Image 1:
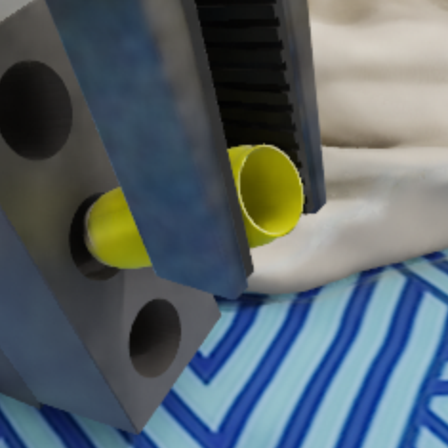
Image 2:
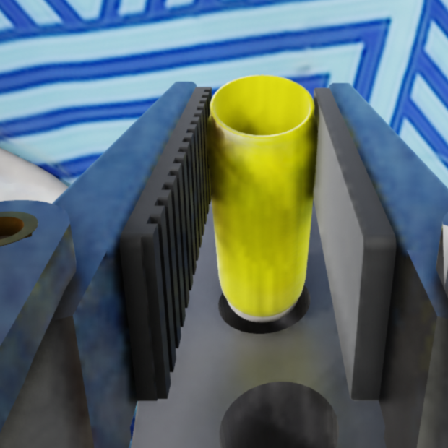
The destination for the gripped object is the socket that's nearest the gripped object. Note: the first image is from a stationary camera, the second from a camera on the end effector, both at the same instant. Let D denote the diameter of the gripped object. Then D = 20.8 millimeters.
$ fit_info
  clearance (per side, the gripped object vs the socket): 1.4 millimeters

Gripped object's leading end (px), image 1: [113, 231]
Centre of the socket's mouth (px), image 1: [102, 236]
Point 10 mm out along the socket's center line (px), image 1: [129, 239]
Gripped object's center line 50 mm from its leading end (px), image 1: [245, 197]
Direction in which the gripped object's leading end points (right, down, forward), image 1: [-0.59, 0.12, 0.80]
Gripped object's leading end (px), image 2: [262, 290]
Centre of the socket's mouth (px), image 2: [264, 300]
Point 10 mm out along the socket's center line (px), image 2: [260, 269]
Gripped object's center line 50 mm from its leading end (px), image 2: [262, 136]
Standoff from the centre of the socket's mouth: 5.0 mm
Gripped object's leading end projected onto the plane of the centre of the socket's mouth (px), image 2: [264, 305]
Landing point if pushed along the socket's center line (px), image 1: [99, 230]
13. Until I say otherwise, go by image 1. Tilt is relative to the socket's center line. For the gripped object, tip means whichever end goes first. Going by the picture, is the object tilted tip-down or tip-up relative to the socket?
tip-down
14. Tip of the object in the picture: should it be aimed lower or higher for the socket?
higher
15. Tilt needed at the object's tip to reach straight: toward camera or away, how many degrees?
Toward, 14°
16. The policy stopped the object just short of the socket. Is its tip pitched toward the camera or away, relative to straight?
Its tip is pitched away from the camera.
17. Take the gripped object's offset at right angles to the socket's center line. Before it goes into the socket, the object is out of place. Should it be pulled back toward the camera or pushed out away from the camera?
Pushed out
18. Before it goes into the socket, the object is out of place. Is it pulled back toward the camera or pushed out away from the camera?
Pulled back
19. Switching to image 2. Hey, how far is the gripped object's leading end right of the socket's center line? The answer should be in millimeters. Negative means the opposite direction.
-0.2
